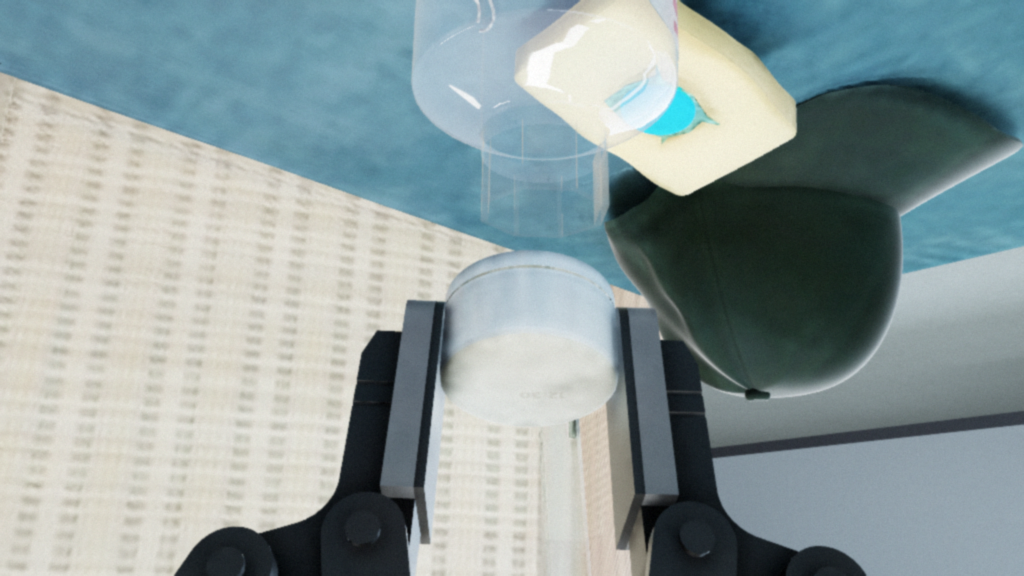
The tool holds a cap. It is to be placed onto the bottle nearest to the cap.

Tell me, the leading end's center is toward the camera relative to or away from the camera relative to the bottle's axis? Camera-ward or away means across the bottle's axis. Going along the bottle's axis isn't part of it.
Toward
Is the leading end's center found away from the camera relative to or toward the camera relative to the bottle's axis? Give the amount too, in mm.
Toward, 3 mm
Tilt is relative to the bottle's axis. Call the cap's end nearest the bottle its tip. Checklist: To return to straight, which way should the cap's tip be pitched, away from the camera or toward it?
The tip should be pitched 19° toward the camera.
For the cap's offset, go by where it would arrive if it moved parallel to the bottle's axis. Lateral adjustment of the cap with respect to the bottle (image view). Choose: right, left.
Right
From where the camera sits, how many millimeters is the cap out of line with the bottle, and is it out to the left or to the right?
3 mm, to the left
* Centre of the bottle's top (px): [543, 213]
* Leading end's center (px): [529, 304]
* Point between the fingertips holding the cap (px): [528, 360]
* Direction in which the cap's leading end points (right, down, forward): [0.02, -0.79, 0.62]
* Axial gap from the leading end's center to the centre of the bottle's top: 20 mm
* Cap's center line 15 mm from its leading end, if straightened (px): [529, 383]
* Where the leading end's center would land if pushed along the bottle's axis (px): [530, 206]
